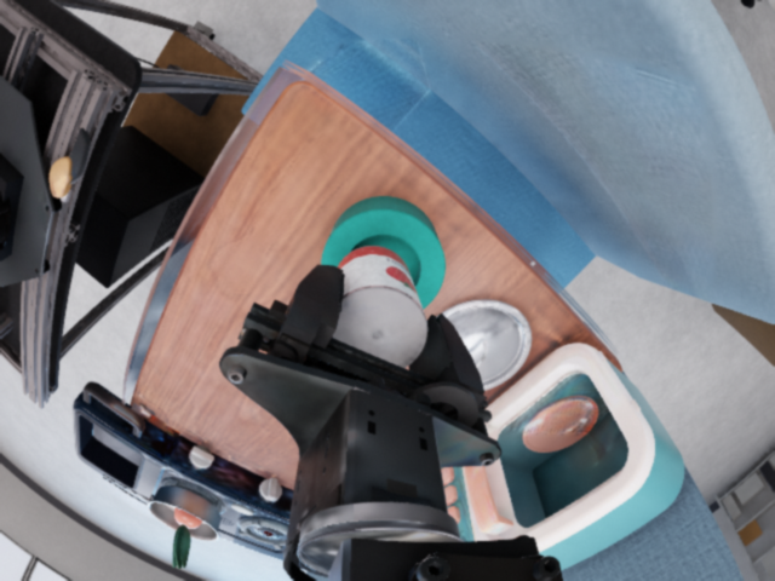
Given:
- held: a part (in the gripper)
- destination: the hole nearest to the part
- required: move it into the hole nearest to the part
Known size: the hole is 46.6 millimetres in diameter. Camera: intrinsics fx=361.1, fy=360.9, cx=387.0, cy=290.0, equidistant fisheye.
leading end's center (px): (372, 281)
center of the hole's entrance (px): (383, 270)
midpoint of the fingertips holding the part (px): (377, 312)
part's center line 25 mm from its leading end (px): (373, 300)
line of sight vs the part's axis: 22°
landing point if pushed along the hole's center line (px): (373, 269)
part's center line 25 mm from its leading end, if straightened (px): (370, 303)
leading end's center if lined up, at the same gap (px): (382, 282)
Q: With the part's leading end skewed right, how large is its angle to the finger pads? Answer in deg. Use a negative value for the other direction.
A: 0
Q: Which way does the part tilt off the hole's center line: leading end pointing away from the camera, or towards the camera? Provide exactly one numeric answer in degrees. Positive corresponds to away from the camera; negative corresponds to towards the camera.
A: 4
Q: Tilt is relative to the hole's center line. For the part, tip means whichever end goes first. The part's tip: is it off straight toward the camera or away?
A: Away, by 4°.
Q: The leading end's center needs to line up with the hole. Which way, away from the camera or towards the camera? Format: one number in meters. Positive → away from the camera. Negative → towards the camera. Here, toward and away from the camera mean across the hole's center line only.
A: 0.0003
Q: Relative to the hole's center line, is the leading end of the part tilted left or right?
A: left
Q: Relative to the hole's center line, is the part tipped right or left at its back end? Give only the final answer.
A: right
